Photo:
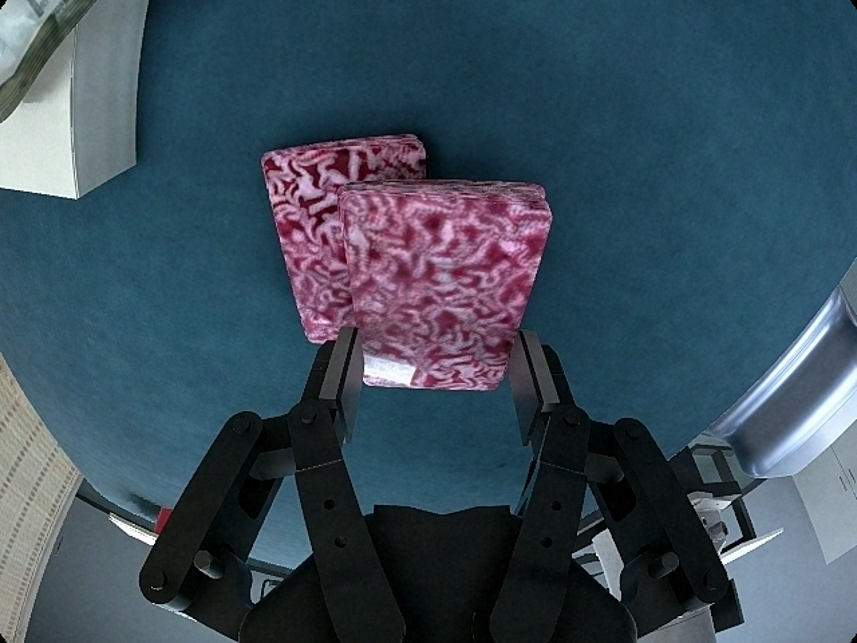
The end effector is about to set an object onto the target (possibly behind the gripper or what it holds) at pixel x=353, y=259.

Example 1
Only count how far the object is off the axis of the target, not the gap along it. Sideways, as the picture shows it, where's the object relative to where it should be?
Too far right

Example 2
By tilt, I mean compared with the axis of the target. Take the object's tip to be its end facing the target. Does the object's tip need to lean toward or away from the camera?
It needs to lean away from the camera.

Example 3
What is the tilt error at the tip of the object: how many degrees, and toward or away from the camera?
7° toward the camera
